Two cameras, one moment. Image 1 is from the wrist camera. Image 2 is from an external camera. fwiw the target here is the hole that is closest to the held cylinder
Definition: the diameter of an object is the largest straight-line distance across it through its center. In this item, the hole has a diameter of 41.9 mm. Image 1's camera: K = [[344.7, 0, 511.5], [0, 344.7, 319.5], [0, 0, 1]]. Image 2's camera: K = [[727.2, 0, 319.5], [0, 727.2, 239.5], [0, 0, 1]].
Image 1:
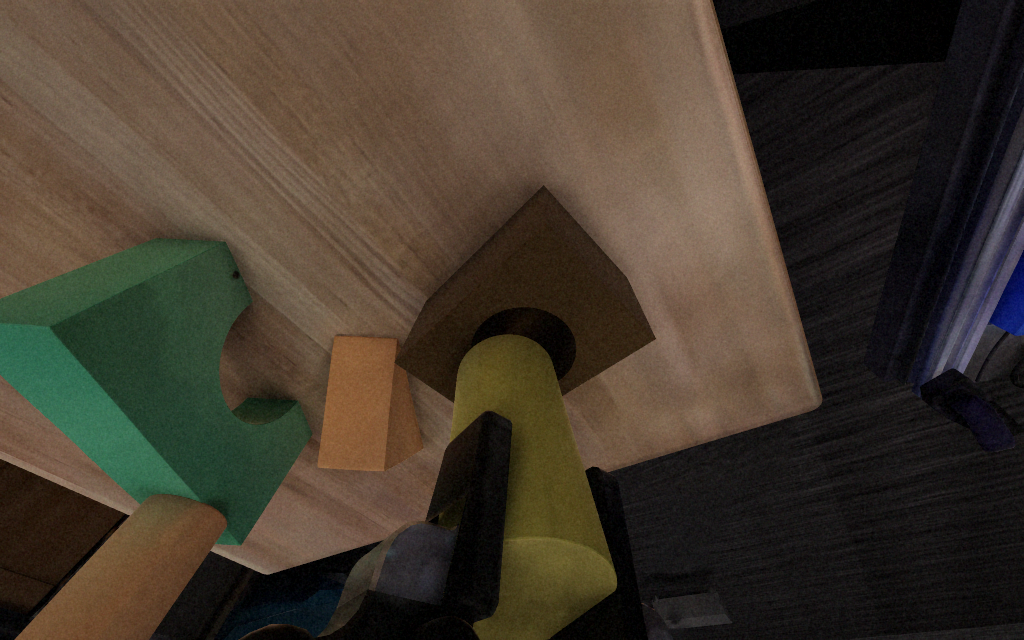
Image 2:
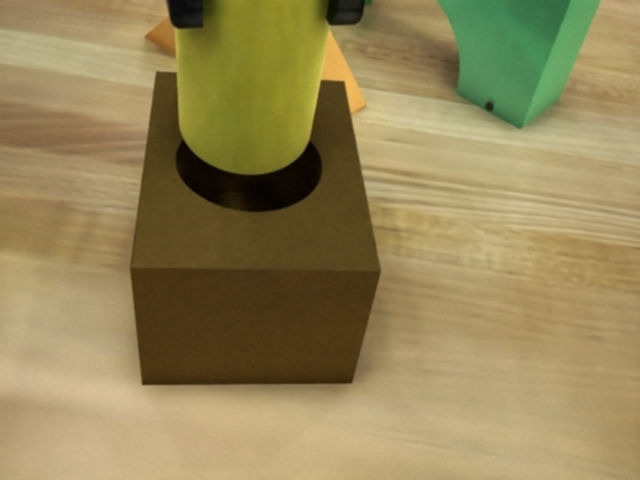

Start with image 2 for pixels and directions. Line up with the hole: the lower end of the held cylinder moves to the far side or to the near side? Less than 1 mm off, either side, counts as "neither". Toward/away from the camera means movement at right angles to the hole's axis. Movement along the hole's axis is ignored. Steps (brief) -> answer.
Image 2: leading end at (246, 122), hole at (250, 160)
Image 1: leading end at (505, 376), hole at (523, 352)
Let g be the gap along the axis, d the offset away from image 2's camera, and s the offset to the right in image 2
s ≈ -1.7 mm
In image 2 it looks 10.8 mm out along the axis: 0.78 g + 0.63 d = 10.8
In image 1 it looks -6.5 mm across the axis (right is positive): -0.72 d - 0.69 s = -6.5
Solving: g = 5.2 mm, d = 10.7 mm
Answer: near side
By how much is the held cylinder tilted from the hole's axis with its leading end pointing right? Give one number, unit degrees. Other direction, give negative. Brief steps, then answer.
Leading end at (246, 122)
30 mm back along its center line: (253, 41)
If it were straight, that would be at (251, 28)
The difference has a component of 3.0 px right
At about 3.93 px/mm, that's 3.0 / 3.93 = 0.8 mm
Its back end leans asin(0.8 / 30) = 2° that way, so its leading end points left
Answer: -2
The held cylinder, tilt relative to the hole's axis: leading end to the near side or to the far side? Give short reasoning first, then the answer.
If it were straight, the held cylinder would be seen about 54° from end-on
It's seen about 43° from end-on
Its back end leans 54 - 43 = 11° to the near side, so its leading end points to the far side
Answer: far side
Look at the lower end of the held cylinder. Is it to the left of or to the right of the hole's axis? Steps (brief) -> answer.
Leading end at (246, 122), hole at (250, 160)
Gap along the axis ≈ 5.3 mm
Pushed straight in, it lands at (245, 137)
Its miss has a component of 5.8 px left
Scale that way ≈ 3.5 px/mm
Offset = 5.8 / 3.5 = 1.7 mm
Answer: left
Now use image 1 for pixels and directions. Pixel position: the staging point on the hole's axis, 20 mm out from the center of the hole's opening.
(521, 389)
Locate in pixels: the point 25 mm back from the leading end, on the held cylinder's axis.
(509, 420)
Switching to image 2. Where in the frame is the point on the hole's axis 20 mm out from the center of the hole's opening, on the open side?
(253, 101)
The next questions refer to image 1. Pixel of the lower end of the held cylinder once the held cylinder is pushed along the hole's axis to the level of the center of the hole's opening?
(506, 367)
